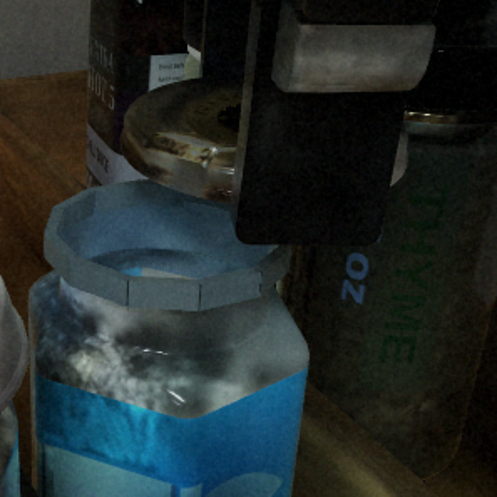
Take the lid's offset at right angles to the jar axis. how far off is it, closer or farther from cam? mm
farther, 9.2 mm
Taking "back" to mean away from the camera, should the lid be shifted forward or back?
forward
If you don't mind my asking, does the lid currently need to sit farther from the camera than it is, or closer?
closer
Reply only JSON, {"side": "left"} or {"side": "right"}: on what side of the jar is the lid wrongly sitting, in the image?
{"side": "right"}
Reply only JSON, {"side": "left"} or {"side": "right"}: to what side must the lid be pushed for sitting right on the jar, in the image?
{"side": "left"}
